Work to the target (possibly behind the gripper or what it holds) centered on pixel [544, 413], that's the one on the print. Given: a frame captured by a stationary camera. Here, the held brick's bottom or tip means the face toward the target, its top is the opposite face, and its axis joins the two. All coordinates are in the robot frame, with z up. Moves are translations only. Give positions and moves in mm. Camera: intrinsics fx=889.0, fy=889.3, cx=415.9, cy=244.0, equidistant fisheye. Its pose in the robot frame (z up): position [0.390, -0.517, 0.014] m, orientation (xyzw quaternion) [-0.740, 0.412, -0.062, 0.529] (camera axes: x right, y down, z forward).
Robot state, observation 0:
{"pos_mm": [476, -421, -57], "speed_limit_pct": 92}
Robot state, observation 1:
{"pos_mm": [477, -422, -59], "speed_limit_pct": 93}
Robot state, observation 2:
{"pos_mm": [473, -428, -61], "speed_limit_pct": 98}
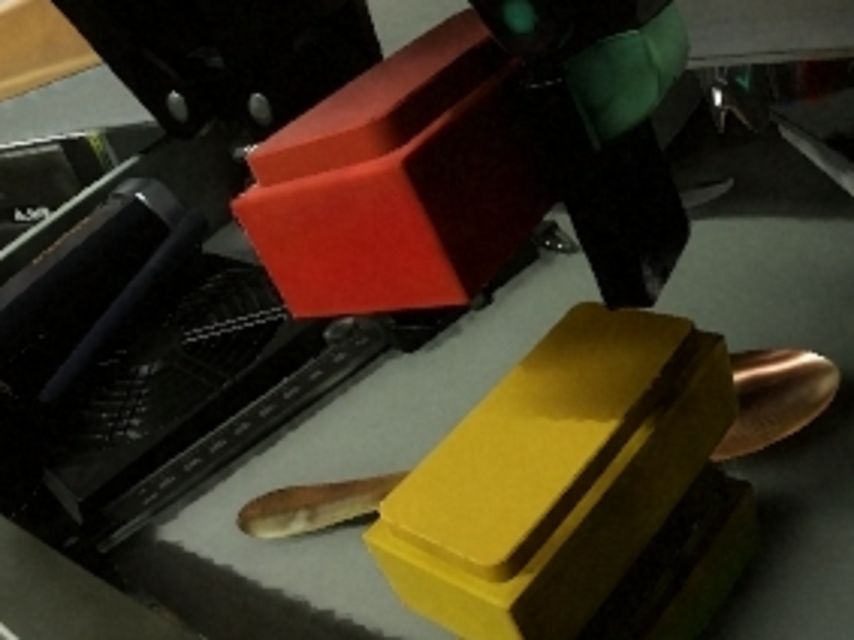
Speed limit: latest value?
98%
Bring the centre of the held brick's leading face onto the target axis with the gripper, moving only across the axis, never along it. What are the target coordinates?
[464, -433, -61]
